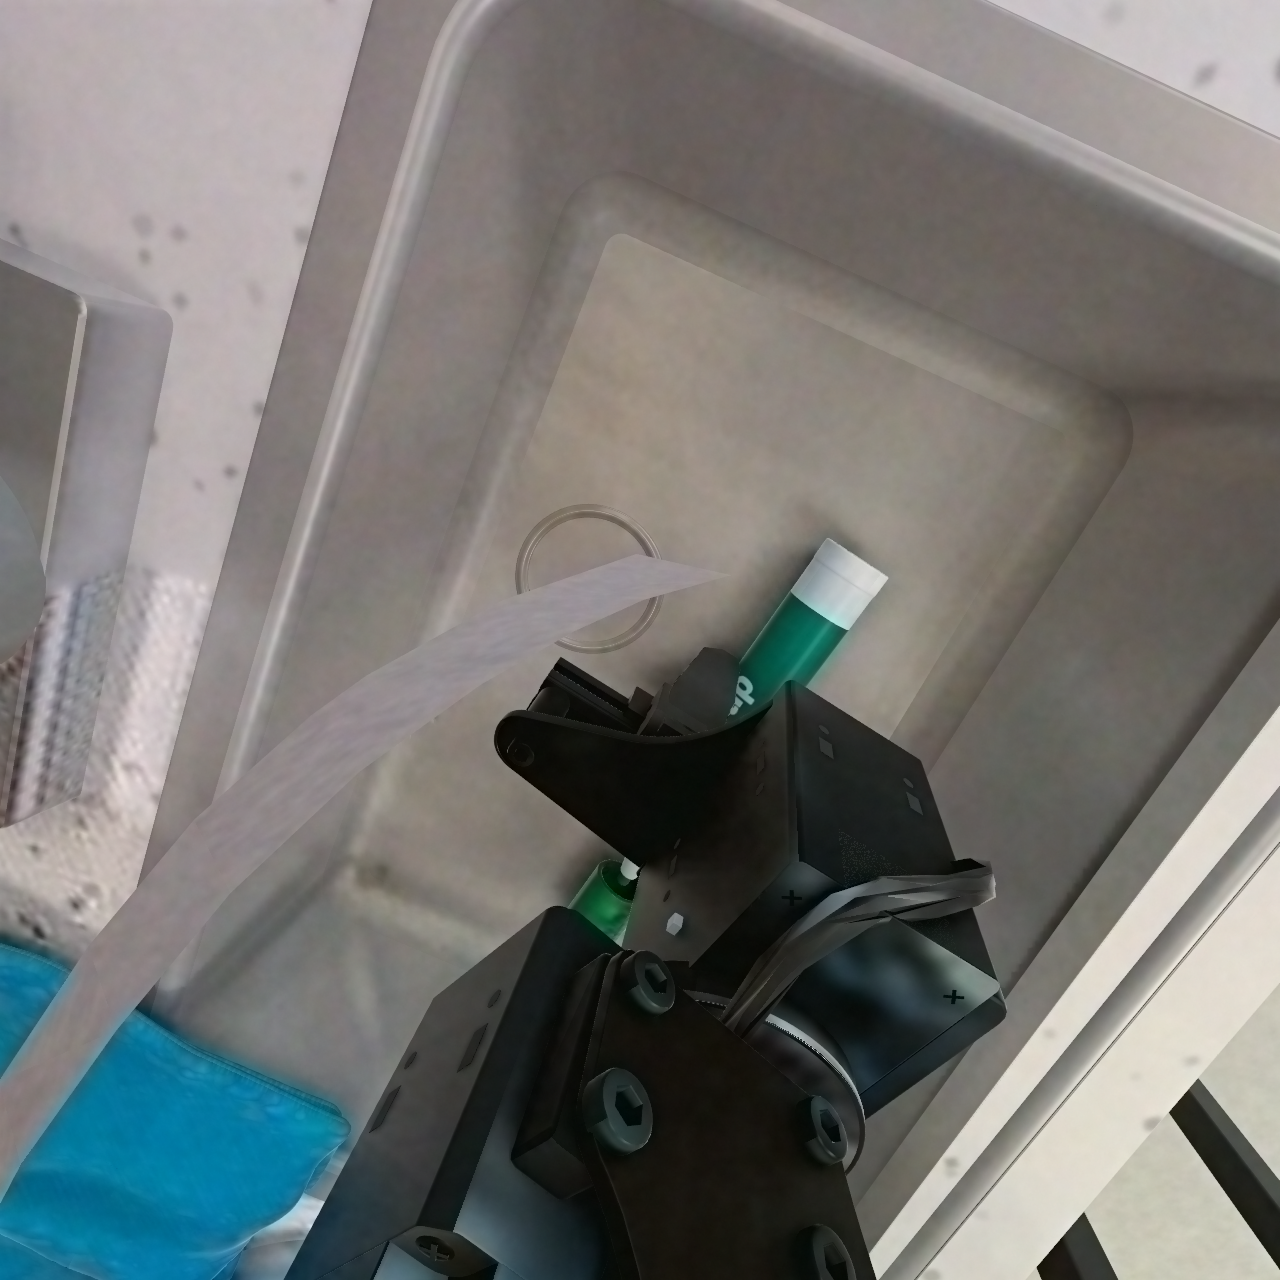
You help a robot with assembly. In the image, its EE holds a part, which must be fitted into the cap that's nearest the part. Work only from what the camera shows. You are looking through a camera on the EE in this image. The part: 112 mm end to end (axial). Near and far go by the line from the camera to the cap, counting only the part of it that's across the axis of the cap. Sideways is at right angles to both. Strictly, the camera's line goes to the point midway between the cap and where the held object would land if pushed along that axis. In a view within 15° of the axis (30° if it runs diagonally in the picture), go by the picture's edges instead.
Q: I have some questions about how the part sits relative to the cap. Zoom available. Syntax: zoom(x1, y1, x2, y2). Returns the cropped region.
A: zoom(560, 850, 660, 950)
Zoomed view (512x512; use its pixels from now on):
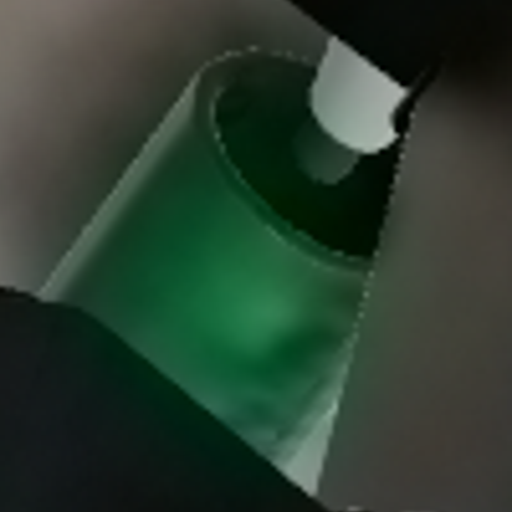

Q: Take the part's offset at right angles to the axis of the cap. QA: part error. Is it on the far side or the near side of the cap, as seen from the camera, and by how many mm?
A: Near side, 2.1 mm

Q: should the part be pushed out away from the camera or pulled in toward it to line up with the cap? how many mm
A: pushed out away from the camera, 2.1 mm

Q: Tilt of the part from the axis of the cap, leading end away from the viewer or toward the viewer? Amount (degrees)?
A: 0°
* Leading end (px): x=314, y=164
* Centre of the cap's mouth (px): x=323, y=158
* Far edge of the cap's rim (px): x=362, y=105
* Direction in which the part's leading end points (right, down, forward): [-0.52, 0.81, 0.27]
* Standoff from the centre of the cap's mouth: 0.7 mm
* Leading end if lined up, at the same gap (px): x=329, y=150
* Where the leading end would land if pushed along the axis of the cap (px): x=308, y=172
